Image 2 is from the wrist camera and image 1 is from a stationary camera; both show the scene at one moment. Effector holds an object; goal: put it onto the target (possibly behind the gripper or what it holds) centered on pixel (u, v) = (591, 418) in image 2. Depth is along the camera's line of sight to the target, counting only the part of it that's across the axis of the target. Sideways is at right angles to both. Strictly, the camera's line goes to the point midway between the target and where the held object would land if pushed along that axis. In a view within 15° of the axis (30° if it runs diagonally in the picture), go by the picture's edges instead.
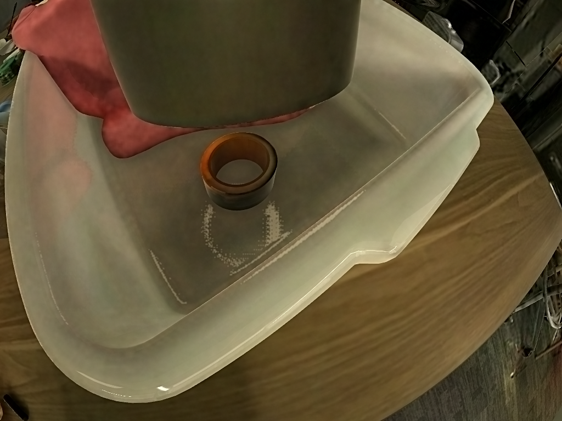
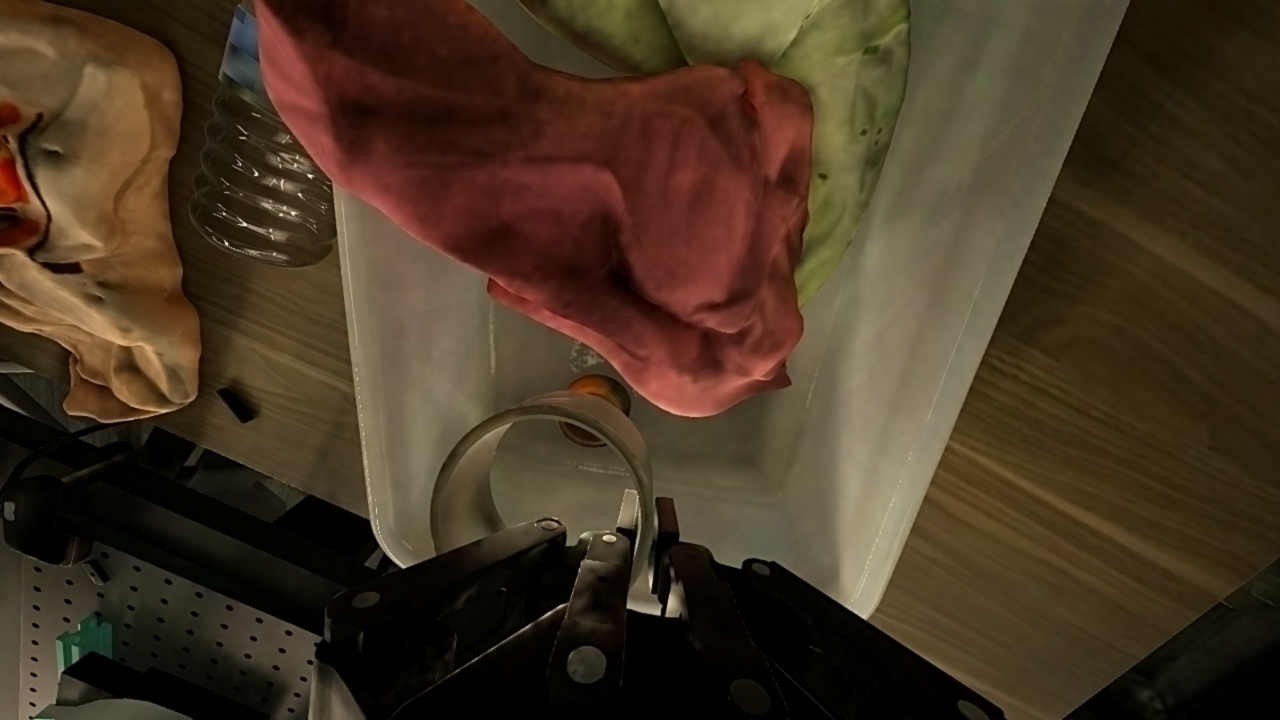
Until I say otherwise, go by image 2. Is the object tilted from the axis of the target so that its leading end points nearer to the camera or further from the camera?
further
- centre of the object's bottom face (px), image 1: (236, 65)
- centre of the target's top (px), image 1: (239, 160)
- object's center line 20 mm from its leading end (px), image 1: (229, 16)
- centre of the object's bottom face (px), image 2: (566, 479)
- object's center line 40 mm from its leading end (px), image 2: (544, 514)
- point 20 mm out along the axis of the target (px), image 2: (585, 433)
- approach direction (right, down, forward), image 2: [0.06, -0.30, 0.95]
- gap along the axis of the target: 66.9 mm
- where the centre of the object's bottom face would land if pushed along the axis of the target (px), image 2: (591, 418)
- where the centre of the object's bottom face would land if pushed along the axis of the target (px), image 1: (239, 161)

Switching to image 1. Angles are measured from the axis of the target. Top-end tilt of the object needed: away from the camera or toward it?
The top end needs tilting 13° toward the camera.
